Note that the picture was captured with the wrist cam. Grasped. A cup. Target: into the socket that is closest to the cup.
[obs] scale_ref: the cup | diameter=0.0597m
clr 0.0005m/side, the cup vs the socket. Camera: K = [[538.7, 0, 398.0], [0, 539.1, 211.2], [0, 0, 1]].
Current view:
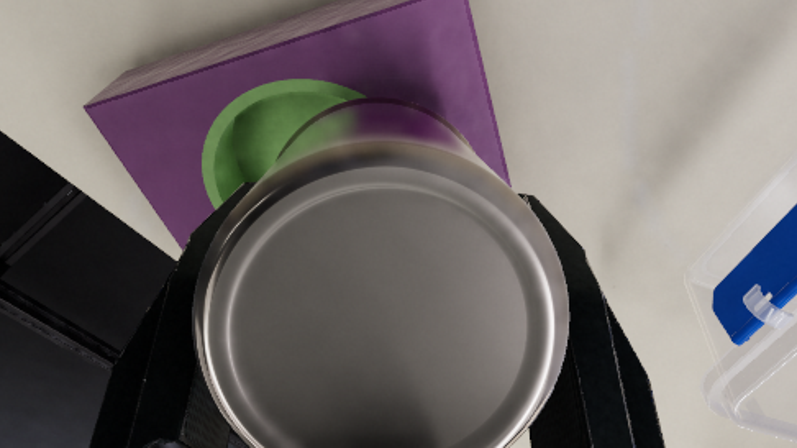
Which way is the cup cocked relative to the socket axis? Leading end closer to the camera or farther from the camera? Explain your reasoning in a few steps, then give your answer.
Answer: If it were straight, the cup would be seen about 35° from end-on
It's seen about 12° from end-on
Its tail end leans 35 - 12 = 23° closer to the camera, so its leading end points farther from the camera
Answer: Farther
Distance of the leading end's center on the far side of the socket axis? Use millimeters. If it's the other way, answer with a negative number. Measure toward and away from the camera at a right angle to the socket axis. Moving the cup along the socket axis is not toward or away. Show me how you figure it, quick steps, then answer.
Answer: Leading end at (378, 211), socket at (312, 183)
Gap along the axis ≈ 24.2 mm
Pushed straight in, it lands at (381, 165)
Its miss has a component of 30.5 px closer to the camera
Scale that way ≈ 2.77 px/mm
Offset = 30.5 / 2.77 = 11.0 mm
Answer: -11.0
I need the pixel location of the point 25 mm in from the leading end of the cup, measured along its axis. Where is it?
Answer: (379, 233)
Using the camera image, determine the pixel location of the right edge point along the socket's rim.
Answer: (407, 201)
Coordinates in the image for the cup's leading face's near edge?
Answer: (401, 99)
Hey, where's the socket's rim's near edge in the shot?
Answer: (325, 93)
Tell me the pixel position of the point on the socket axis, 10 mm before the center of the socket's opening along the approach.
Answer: (307, 201)
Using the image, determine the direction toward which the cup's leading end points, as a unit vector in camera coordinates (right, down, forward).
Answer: [-0.05, -0.20, 0.98]
